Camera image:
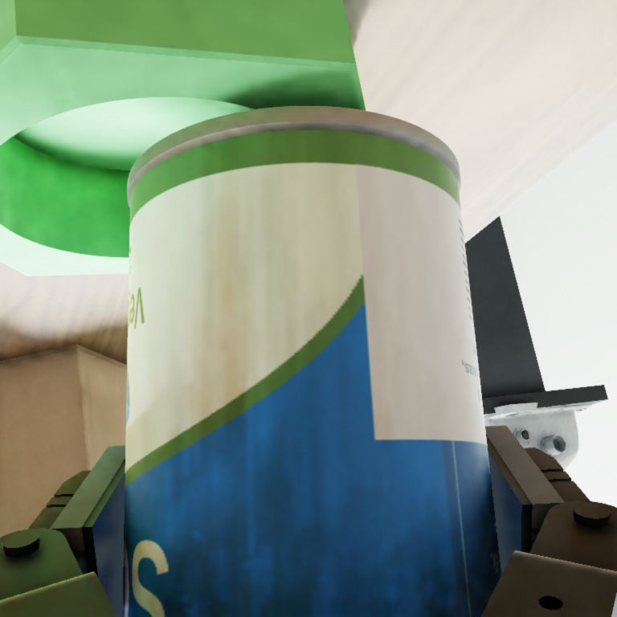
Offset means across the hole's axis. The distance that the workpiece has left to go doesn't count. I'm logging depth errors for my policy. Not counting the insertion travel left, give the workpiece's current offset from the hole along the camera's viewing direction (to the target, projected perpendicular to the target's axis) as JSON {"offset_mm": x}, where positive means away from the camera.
{"offset_mm": -2.0}

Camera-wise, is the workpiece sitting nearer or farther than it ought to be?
nearer

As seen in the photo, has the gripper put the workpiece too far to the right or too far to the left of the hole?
It has put it too far to the right.

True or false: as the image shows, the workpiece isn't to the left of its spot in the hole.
True

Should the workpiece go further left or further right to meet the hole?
left

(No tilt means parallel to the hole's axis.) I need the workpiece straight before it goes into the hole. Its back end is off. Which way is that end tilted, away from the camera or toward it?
Away from the camera.

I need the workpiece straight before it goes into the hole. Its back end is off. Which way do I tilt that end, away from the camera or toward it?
Toward the camera.

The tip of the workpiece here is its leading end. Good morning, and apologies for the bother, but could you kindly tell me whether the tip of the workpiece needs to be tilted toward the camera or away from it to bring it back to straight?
Away

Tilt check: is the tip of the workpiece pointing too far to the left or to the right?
right

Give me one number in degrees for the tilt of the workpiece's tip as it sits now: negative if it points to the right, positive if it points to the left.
-6.4°

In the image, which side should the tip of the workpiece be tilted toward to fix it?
Left
